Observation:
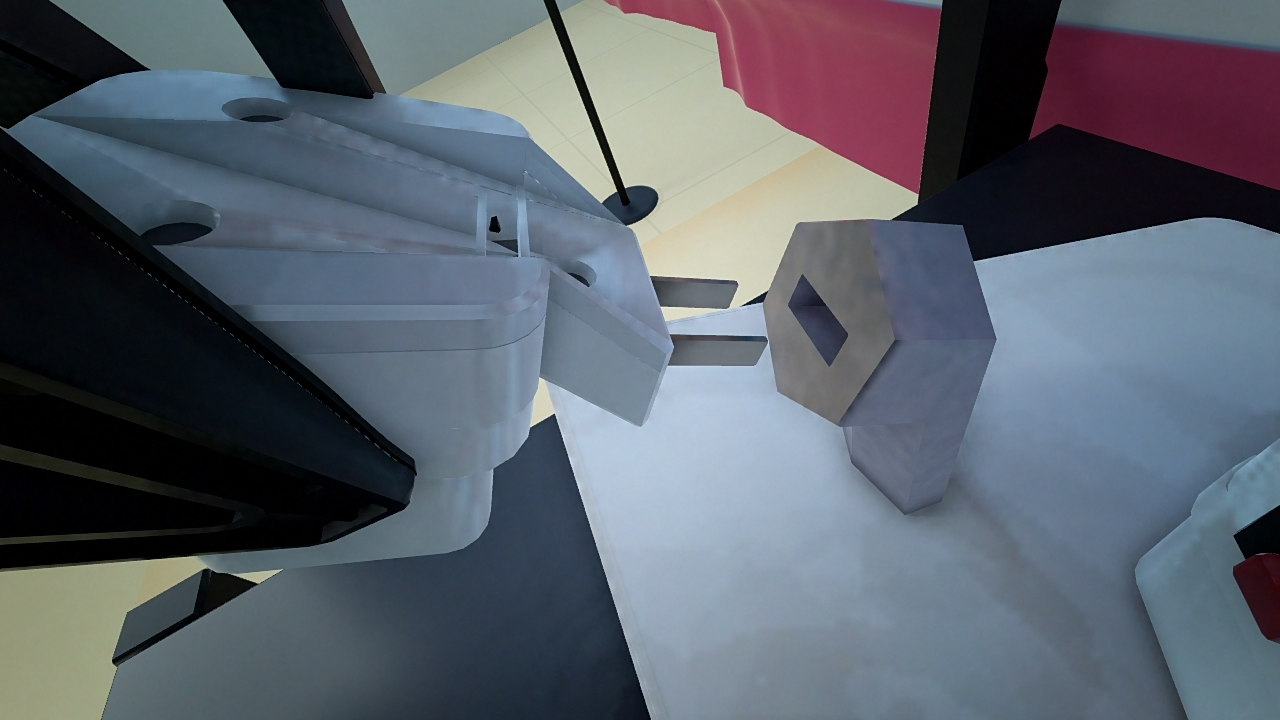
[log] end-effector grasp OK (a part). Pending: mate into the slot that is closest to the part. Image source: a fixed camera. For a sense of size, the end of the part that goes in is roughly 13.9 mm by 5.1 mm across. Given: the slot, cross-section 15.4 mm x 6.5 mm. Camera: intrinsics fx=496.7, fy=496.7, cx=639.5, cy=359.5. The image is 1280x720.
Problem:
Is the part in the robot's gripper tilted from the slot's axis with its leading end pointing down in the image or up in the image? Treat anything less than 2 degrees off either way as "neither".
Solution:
neither
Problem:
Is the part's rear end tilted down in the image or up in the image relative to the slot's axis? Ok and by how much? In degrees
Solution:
up, 1 degree
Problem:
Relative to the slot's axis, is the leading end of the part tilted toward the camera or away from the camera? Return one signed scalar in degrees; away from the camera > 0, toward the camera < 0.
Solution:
1
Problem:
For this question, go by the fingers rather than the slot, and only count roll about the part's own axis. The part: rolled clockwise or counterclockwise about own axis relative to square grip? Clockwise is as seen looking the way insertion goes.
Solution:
counterclockwise
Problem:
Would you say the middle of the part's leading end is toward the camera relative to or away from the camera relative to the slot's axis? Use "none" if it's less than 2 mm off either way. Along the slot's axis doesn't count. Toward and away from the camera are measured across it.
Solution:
none
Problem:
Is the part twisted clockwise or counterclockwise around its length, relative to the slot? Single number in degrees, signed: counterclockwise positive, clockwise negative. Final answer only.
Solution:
-3
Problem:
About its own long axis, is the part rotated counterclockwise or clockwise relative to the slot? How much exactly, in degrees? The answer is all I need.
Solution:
clockwise, 3 degrees
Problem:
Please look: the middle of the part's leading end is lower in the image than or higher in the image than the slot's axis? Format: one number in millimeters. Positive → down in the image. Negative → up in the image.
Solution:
0.5
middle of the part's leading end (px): x=746, y=321
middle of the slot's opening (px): x=815, y=318
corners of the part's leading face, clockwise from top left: x=737, y=279, x=769, y=341, x=756, y=366, x=726, y=304
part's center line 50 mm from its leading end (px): x=379, y=310
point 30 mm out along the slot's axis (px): x=629, y=317
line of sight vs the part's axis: 61 degrees
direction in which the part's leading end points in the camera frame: [0.96, 0.00, 0.29]
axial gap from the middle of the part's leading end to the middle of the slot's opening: 11.8 mm
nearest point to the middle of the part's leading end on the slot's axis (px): x=747, y=318
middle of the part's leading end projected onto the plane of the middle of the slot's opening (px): x=814, y=321
